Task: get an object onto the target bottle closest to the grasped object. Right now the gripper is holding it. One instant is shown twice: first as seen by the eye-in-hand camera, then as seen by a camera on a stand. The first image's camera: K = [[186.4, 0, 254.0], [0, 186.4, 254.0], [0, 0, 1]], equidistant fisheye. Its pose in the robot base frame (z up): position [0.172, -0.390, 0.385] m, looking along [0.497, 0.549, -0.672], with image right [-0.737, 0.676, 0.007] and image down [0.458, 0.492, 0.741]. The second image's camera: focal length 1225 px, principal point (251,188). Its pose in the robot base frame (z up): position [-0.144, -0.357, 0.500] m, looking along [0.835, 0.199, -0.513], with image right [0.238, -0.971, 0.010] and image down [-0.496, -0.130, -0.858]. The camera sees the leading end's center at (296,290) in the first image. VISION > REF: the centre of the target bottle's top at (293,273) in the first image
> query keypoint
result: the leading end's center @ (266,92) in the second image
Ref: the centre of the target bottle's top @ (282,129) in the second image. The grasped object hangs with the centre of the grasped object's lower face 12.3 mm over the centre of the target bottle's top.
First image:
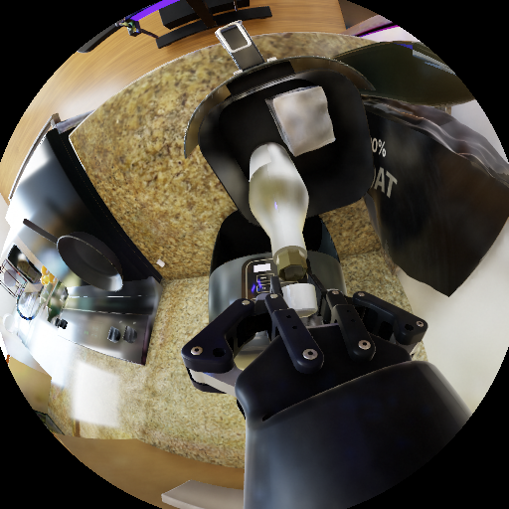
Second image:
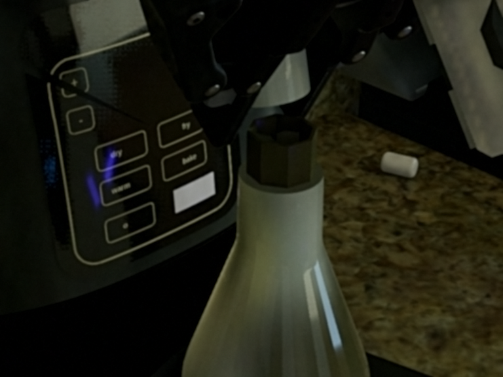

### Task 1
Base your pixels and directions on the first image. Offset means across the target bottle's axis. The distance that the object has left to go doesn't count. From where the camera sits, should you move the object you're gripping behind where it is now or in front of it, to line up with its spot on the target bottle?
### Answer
In front

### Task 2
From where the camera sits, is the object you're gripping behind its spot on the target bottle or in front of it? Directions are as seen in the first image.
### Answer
Behind

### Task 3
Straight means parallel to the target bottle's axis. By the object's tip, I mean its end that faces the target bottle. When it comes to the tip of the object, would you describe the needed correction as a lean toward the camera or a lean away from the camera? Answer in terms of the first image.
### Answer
Away

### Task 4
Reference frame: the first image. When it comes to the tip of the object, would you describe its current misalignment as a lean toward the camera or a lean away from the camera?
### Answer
Toward

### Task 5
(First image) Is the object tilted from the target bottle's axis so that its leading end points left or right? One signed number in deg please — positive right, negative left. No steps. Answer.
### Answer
2
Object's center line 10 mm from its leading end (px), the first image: (297,302)
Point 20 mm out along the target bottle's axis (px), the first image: (296,294)
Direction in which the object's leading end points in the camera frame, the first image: [-0.03, -0.86, 0.51]
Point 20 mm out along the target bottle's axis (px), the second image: (283,78)
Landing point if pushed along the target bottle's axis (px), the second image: (266,123)
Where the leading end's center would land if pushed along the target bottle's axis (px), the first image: (294,278)

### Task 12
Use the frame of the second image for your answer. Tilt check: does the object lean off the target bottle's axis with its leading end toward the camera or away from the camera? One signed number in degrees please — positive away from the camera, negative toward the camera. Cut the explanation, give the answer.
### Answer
-9
